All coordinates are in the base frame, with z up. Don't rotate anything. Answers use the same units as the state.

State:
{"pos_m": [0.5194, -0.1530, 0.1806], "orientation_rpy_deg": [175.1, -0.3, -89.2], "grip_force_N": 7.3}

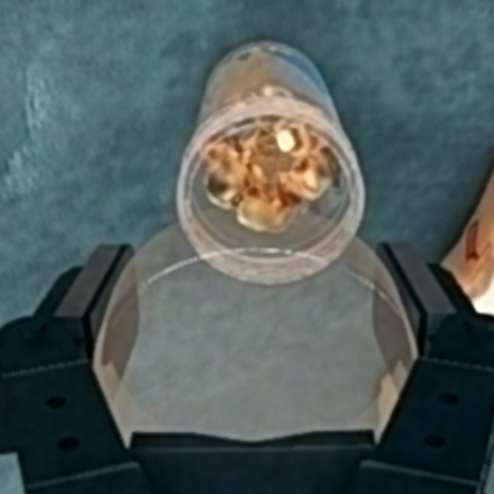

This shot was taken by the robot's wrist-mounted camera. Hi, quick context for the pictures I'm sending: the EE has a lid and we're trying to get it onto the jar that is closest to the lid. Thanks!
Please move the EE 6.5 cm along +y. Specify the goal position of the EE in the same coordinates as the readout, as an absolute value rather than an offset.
[0.5194, -0.0880, 0.1806]
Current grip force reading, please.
7.3 N
